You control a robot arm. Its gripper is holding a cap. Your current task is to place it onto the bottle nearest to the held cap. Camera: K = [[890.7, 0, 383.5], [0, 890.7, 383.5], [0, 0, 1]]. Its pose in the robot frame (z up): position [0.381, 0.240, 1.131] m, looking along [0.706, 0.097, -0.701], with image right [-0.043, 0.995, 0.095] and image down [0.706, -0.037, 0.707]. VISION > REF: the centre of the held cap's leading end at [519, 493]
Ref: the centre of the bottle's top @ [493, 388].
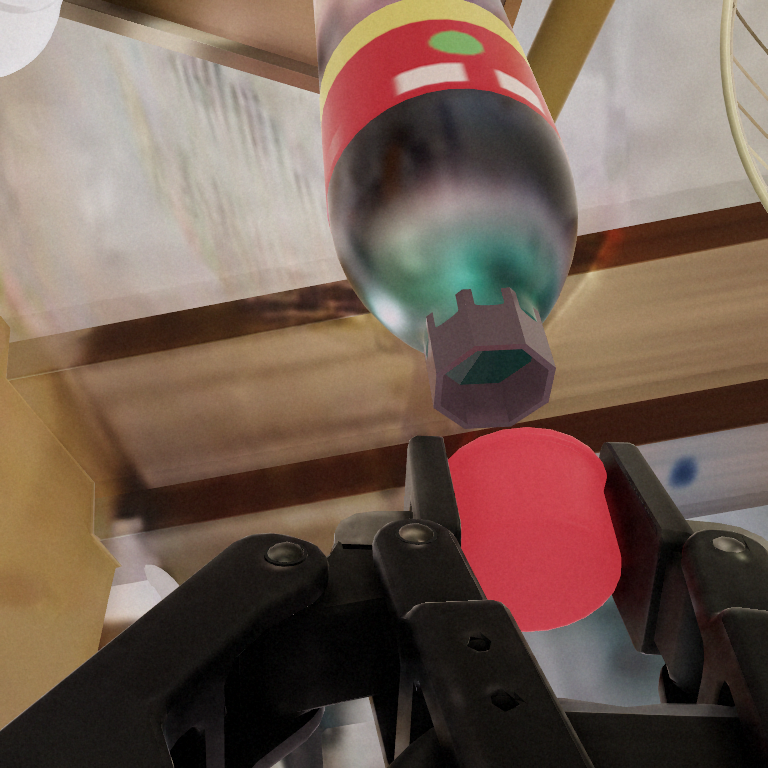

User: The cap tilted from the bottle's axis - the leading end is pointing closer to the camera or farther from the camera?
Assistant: farther

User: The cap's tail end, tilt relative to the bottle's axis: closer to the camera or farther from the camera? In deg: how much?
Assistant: closer, 9°

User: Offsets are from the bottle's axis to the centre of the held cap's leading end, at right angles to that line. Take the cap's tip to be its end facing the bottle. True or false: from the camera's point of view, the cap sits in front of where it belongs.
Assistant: False

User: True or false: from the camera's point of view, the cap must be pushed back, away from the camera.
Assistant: False

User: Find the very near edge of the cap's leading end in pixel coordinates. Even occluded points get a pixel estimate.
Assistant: [503, 427]

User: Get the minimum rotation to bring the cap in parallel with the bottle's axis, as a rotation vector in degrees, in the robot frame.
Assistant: [-6, 8, 0]

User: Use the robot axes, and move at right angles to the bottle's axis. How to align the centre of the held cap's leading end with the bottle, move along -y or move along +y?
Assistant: -y

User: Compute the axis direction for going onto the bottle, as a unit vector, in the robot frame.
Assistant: [0.00, 0.00, -1.00]

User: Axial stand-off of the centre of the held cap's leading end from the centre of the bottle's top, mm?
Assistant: 24.0 mm

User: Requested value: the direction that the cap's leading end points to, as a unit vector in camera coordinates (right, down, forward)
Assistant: [0.01, -0.60, 0.80]

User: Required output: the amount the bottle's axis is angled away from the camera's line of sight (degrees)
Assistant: 47°

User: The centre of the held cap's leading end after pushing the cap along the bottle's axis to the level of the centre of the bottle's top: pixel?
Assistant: [496, 401]
